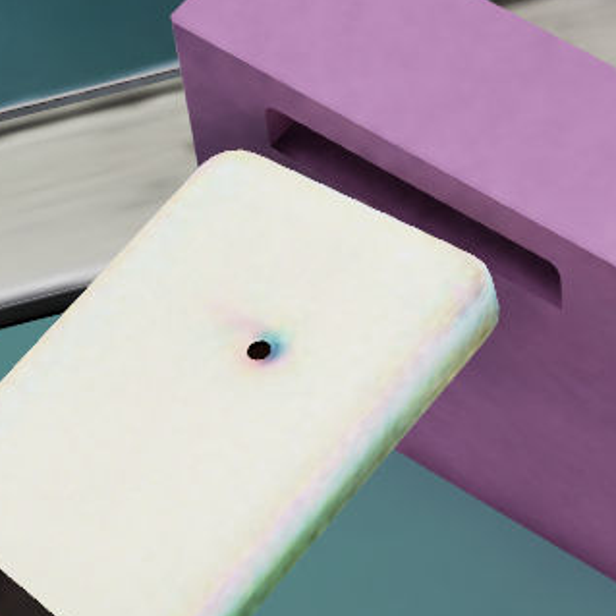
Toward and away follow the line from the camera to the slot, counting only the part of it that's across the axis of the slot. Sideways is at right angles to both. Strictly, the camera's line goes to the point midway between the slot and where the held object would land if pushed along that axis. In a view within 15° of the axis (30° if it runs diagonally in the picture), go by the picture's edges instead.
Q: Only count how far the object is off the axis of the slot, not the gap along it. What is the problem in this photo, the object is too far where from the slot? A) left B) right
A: A
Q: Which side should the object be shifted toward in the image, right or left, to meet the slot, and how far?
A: Right, 3 mm
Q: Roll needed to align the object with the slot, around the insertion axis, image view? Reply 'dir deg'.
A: cw 7
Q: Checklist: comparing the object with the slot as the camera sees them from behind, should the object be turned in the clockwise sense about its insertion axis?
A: Yes
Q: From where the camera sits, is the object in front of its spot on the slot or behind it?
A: in front
